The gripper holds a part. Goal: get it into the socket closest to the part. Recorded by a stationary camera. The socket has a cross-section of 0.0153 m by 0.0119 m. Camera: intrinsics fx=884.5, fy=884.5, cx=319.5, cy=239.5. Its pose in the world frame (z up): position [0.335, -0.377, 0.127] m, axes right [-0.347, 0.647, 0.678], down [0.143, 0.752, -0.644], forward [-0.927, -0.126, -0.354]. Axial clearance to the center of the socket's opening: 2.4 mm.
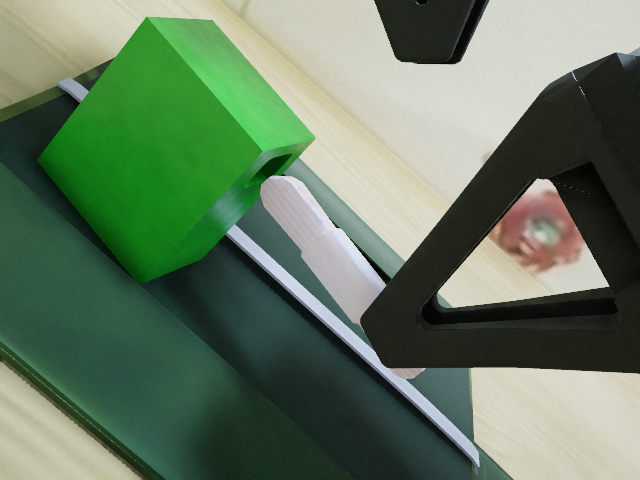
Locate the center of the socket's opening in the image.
(268, 170)
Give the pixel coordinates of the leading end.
(273, 180)
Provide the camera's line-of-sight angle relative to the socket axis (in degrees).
77
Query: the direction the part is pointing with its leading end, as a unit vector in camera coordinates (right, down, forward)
[-0.61, -0.78, 0.12]
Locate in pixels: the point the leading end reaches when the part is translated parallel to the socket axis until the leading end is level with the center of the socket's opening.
(267, 173)
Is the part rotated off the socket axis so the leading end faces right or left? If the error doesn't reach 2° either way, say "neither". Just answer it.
right
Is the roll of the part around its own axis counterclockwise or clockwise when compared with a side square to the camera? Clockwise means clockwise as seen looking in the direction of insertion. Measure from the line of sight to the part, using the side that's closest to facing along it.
counterclockwise
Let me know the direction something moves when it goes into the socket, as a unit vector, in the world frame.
[0.00, -1.00, 0.00]
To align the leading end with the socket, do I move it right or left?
right
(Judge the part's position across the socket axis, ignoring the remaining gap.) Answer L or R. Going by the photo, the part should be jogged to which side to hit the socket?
R
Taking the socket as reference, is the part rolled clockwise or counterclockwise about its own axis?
clockwise
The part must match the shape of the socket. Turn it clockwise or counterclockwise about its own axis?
counterclockwise
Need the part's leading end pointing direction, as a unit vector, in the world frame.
[-0.01, -1.00, 0.05]
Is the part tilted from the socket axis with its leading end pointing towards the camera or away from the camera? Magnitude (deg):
1° towards
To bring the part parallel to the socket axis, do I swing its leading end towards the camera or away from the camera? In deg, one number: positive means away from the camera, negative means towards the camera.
1
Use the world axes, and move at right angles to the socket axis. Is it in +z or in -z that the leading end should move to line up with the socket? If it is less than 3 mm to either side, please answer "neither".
neither
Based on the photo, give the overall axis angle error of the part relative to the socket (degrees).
3
